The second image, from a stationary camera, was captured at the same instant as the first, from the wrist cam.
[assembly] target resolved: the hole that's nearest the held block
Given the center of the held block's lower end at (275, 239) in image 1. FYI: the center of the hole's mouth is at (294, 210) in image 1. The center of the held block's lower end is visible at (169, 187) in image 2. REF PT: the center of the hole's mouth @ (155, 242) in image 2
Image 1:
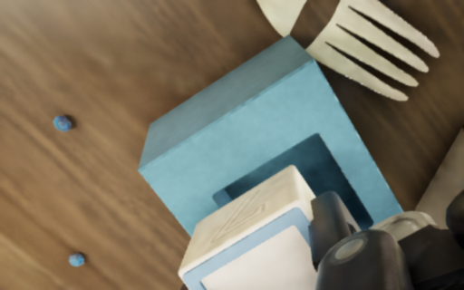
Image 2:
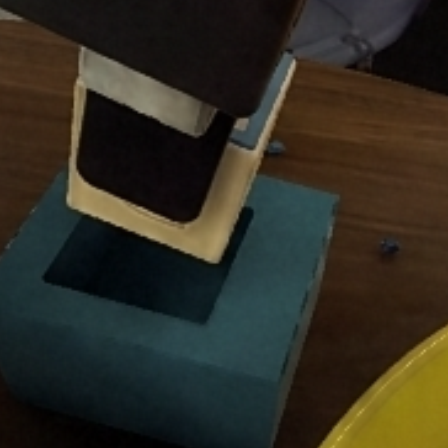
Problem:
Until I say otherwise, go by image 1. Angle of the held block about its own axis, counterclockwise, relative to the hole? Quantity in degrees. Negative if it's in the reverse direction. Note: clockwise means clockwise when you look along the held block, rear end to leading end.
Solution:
+2

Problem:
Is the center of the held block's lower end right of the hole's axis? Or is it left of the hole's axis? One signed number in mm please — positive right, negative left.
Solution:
-7

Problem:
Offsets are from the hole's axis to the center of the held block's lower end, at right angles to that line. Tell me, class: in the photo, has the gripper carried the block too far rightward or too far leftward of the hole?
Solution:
It has carried it too far leftward.

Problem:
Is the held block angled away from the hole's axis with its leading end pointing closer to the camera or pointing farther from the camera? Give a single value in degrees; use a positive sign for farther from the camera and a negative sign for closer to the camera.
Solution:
+11

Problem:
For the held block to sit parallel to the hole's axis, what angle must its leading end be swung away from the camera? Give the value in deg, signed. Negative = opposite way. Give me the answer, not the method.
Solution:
-11

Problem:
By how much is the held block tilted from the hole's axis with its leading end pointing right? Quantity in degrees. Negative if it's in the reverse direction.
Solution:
+4

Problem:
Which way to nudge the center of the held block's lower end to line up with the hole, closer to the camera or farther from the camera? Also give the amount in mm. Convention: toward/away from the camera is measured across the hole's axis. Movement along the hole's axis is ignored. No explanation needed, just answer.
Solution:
1 mm closer

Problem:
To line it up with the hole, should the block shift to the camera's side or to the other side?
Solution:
the camera's side

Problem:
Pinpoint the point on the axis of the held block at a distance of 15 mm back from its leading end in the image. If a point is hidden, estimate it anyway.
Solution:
(276, 264)

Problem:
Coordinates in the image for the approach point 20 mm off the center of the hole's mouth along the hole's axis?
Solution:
(309, 250)

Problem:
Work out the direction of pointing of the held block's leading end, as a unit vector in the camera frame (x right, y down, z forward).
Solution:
[0.07, -0.20, 0.98]

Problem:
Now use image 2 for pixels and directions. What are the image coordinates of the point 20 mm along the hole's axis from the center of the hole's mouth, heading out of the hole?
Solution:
(148, 169)

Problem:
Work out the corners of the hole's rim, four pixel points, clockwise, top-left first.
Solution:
(110, 170), (255, 209), (207, 326), (39, 280)

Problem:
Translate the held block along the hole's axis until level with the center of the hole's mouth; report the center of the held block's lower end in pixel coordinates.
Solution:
(171, 219)

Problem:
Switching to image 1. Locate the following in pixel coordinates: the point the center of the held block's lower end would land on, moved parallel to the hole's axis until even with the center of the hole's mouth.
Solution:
(270, 221)
